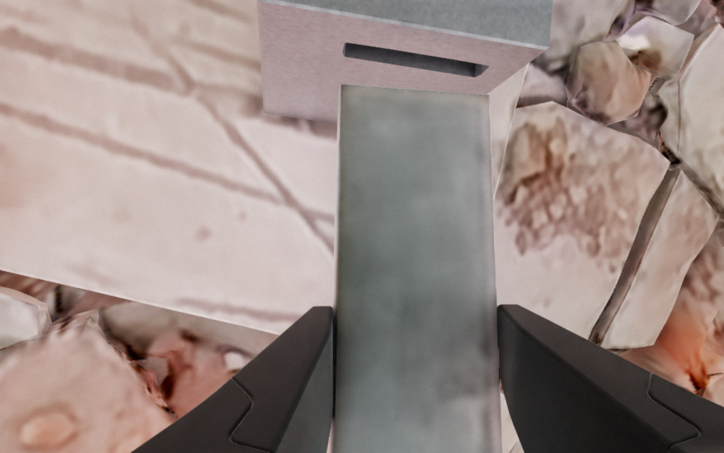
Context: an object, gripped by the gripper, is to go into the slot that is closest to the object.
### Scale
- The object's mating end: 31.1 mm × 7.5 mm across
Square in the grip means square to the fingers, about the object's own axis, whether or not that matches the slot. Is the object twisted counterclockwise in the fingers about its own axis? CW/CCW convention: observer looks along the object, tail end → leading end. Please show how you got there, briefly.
Across its leading end, its midline runs from (338, 87) to (483, 97)
Square in the fingers, that would run from (337, 92) to (488, 93)
So it's rolled about 10° clockwise
Final answer: no

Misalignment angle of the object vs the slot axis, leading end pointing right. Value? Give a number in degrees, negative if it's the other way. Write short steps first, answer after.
Leading end at (413, 92)
50 mm back along its center line: (415, 342)
If it were straight, that would be at (389, 340)
The difference has a component of 25.8 px right
At about 5.11 px/mm, that's 25.8 / 5.11 = 5.0 mm
Its tail end leans asin(5.0 / 50) = 6° that way, so its leading end points left
Final answer: -6

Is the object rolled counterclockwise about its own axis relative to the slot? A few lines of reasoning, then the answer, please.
Across its leading end, its midline runs from (338, 87) to (483, 97)
Matched to the slot, that would run from (338, 88) to (484, 96)
So it's rolled about 2° clockwise
Final answer: no

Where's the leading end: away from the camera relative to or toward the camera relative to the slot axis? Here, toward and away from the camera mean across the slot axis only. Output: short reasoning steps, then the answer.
Leading end at (413, 92), slot at (414, 60)
Gap along the axis ≈ 9.3 mm
Pushed straight in, it lands at (417, 48)
Its miss has a component of 12.7 px toward the camera
Scale that way ≈ 1.84 px/mm
Offset = 12.7 / 1.84 = 6.9 mm
Final answer: toward

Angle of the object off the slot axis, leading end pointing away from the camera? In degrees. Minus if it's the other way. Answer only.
1
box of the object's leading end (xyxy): [339, 82, 489, 102]
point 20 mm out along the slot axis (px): (406, 151)
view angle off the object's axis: 71°
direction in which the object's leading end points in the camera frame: [0.00, -1.00, 0.08]
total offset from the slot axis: 6.9 mm
